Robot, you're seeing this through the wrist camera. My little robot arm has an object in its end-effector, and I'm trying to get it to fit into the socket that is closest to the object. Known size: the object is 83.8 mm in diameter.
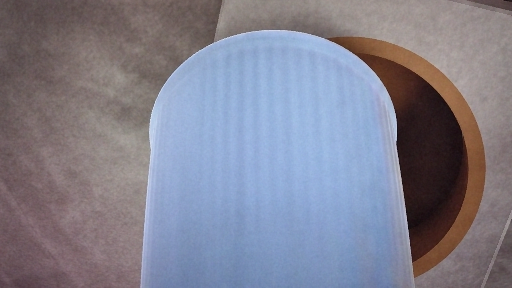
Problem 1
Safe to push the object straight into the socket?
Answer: Not yet. Swing the object's back end 15 degrees to the left and 23 degrees toward the top of the picture, pivoting on its leading end. Move the object 22 mm to the right and 13 mm toward the bottom of the picture. Then guide it straight in.
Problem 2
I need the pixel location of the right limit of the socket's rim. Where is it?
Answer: [468, 178]
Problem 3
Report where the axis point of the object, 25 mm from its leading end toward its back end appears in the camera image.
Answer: [273, 190]
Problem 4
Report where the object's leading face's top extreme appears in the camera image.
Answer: [274, 28]
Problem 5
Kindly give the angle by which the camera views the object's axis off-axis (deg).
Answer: 36
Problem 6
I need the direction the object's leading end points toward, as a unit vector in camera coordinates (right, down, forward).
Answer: [0.01, -0.59, 0.81]
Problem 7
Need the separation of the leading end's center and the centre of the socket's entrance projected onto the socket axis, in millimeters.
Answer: 21
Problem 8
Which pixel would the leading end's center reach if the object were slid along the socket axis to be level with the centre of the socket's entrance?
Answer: [287, 131]
